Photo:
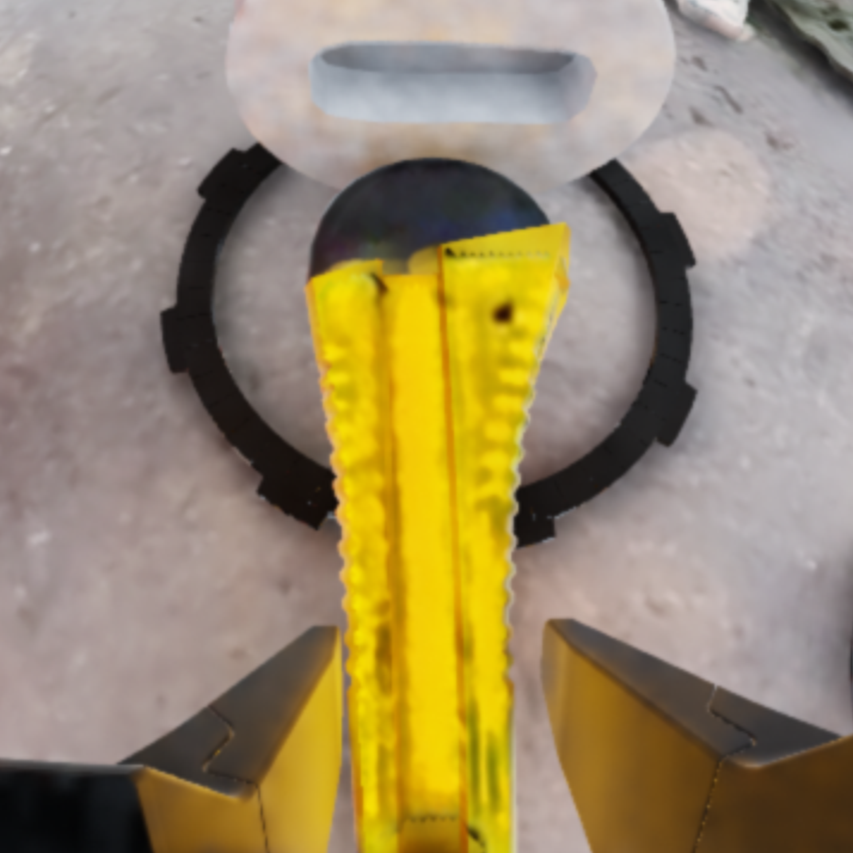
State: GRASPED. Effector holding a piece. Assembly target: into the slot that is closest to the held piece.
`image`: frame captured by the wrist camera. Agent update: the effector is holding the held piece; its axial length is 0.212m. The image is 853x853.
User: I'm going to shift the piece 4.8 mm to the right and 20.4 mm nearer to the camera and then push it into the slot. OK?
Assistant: No. Swing the piece's tail end 3 degrees nearer to the camera, pivoting on its leading end. Then make that move, and push it straight in.
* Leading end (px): (430,167)
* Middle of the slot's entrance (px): (453,84)
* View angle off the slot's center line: 45 degrees
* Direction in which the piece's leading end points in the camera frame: [-0.03, -0.99, 0.11]
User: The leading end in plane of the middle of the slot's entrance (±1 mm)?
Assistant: Yes
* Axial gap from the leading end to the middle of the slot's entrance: 0.5 mm
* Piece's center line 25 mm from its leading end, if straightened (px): (436,287)
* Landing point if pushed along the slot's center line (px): (429,165)
